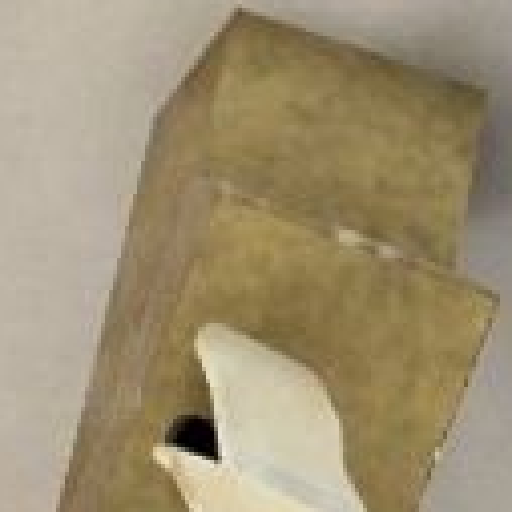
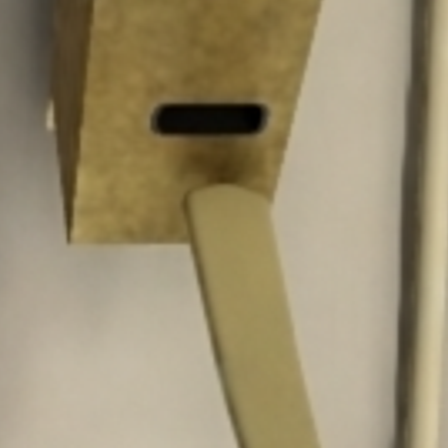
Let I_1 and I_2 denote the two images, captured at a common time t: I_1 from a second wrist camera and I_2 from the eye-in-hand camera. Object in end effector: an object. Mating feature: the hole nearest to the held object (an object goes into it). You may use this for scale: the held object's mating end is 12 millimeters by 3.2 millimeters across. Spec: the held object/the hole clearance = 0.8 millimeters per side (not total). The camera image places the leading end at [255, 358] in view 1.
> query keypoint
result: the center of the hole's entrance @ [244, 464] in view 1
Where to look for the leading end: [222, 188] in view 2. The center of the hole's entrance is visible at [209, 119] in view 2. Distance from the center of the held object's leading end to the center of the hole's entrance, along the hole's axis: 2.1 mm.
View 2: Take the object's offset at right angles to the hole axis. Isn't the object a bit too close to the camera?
No

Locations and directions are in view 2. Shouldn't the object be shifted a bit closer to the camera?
Yes
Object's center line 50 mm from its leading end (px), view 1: [306, 450]

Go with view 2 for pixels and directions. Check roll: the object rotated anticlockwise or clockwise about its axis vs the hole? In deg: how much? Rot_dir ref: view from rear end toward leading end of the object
Clockwise, 6.4 deg

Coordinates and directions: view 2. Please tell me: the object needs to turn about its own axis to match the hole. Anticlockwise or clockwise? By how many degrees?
Anticlockwise, 6.4 deg
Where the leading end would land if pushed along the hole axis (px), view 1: [253, 356]
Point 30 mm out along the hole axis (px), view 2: [239, 308]

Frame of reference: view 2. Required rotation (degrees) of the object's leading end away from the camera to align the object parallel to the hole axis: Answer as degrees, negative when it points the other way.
-1.1
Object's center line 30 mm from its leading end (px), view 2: [253, 370]
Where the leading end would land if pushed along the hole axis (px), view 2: [220, 175]
